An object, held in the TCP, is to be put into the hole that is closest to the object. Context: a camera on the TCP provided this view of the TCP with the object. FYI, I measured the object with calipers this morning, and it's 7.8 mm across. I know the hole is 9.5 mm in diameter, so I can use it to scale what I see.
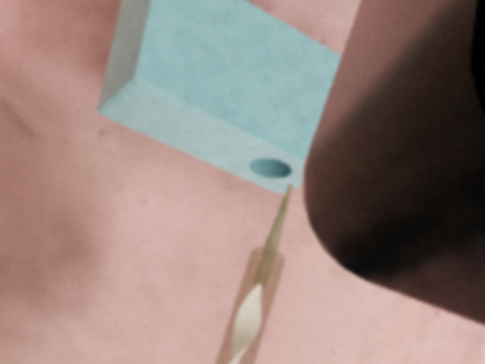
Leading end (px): [290, 185]
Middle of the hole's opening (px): [270, 168]
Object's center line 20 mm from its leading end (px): [264, 267]
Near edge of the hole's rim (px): [271, 158]
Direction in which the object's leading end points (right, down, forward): [0.31, -0.92, 0.23]
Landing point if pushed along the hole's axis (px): [293, 167]
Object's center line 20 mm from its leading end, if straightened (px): [275, 272]

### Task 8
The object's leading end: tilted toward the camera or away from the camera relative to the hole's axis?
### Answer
Away

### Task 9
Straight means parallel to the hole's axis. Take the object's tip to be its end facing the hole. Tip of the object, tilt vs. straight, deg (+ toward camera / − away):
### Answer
-3.6°

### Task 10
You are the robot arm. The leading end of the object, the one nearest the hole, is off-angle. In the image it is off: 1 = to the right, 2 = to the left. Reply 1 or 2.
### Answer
1

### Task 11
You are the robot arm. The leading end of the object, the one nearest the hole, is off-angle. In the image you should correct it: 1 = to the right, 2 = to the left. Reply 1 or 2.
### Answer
2

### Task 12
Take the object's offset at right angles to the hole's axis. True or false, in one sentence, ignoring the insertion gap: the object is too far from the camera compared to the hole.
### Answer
False, it is not too far from the camera.

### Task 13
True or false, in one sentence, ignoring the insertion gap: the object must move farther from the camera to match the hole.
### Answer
True, it must move farther from the camera.
